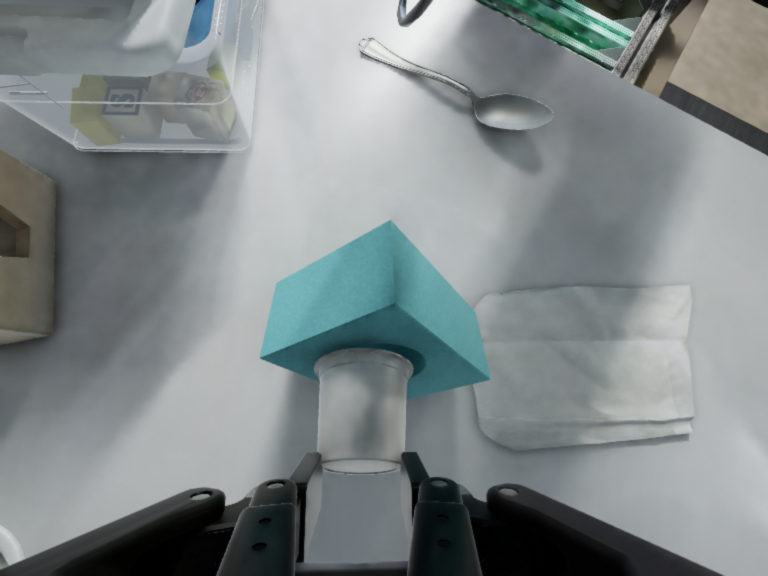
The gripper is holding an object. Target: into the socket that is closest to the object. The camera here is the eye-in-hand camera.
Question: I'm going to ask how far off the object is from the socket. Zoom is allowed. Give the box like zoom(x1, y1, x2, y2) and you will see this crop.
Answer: zoom(240, 300, 450, 510)
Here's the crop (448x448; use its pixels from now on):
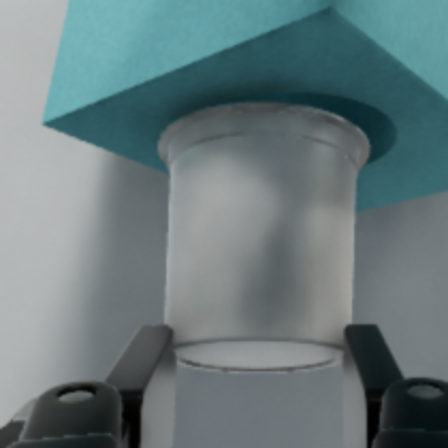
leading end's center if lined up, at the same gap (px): [289, 156]
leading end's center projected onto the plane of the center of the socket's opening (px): [264, 134]
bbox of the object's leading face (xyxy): [158, 101, 369, 189]

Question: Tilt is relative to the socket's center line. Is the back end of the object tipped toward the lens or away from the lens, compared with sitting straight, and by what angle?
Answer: Toward the lens, 2°

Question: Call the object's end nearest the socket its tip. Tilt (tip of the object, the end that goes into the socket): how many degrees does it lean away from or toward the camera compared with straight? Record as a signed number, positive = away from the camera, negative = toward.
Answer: 2°
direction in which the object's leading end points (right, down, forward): [-0.01, -0.78, 0.62]
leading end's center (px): [264, 151]
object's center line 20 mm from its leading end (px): [261, 236]
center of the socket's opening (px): [289, 141]
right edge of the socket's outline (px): [396, 140]
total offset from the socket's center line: 7.1 mm
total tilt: 2°
